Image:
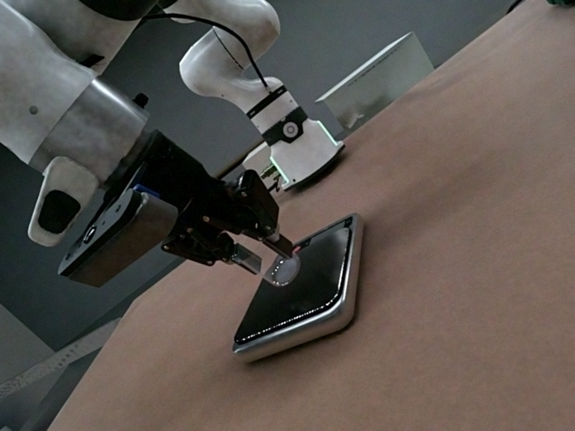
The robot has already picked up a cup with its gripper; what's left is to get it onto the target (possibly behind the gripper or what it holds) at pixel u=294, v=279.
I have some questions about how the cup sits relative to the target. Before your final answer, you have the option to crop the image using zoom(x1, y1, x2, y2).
zoom(140, 130, 340, 330)
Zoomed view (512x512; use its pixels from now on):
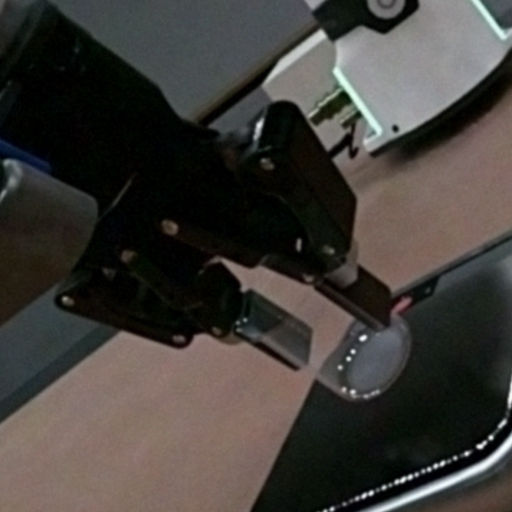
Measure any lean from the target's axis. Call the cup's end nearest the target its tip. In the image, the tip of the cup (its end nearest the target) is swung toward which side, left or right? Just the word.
right
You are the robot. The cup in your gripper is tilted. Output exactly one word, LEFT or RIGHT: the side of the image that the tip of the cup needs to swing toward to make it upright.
LEFT
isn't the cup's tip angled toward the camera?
no
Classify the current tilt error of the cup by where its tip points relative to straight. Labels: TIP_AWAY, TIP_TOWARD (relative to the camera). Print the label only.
TIP_AWAY
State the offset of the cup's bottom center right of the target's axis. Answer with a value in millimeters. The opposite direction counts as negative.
-0.5
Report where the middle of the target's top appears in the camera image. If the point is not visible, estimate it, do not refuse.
(396, 383)
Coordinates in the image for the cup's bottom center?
(377, 360)
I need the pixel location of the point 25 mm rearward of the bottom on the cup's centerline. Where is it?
(339, 332)
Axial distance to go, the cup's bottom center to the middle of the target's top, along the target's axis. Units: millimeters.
14.0 mm
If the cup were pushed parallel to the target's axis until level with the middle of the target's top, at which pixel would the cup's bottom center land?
(395, 383)
